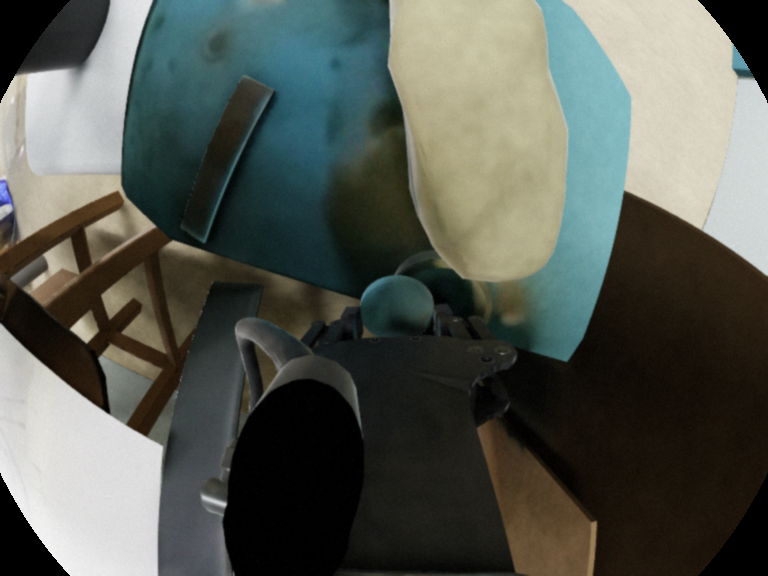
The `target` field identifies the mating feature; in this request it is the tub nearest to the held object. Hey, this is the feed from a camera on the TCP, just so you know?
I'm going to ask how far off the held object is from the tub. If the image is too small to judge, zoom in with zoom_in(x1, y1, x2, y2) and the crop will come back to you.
zoom_in(220, 190, 560, 530)
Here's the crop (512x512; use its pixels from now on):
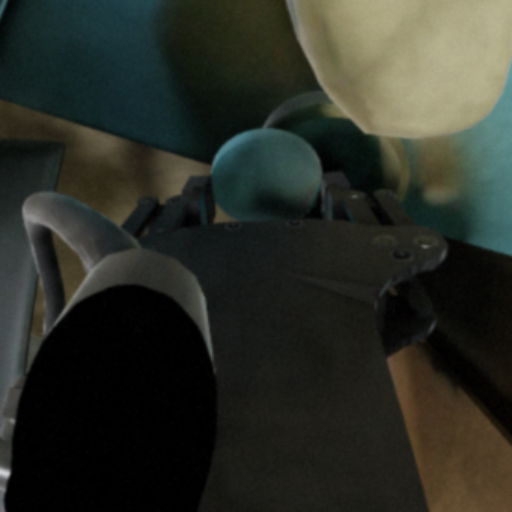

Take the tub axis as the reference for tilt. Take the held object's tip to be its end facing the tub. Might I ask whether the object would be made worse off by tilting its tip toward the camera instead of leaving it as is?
Yes

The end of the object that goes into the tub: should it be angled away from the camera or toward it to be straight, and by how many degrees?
Away from the camera, 2.8°

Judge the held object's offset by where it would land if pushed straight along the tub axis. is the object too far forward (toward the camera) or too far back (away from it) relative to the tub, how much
too far forward, 11 mm

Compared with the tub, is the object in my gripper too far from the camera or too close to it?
It's too close to the camera.
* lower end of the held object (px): [266, 172]
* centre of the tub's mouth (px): [327, 184]
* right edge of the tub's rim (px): [400, 178]
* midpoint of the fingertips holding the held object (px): [267, 192]
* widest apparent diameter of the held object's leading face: 106 px
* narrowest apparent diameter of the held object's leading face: 85 px
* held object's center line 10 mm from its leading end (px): [266, 187]
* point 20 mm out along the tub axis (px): [332, 214]
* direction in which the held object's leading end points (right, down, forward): [0.03, -0.56, 0.83]
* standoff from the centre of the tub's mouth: 4 mm
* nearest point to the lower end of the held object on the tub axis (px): [328, 190]
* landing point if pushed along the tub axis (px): [266, 166]
